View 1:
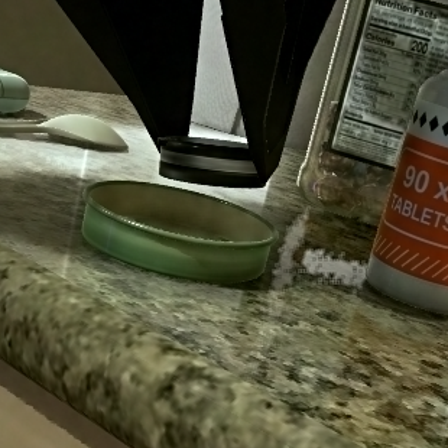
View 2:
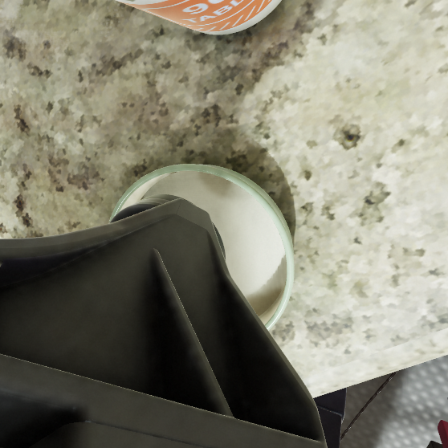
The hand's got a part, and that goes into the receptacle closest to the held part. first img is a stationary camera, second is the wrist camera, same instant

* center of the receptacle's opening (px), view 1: (183, 209)
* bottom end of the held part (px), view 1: (212, 180)
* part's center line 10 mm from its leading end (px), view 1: (215, 153)
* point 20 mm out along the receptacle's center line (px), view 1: (194, 157)
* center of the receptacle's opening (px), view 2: (190, 263)
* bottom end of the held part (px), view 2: (171, 249)
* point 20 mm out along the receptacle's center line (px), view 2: (170, 283)
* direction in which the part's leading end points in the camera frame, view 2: [0.51, -0.34, 0.79]
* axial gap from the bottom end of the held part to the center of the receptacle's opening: 1.25 cm
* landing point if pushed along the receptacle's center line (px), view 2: (184, 239)
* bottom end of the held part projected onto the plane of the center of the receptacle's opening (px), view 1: (205, 212)

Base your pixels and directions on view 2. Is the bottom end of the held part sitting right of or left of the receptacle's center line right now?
left

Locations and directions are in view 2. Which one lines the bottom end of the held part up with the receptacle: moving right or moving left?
right

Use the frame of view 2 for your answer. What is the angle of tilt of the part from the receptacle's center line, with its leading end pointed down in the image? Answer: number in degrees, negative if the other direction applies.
-5.7

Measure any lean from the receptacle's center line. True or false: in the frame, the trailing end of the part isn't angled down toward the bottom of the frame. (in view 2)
False

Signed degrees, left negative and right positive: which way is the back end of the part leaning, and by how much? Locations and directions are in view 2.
-6.7°

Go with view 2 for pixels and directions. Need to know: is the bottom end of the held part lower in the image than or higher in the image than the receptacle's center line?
higher
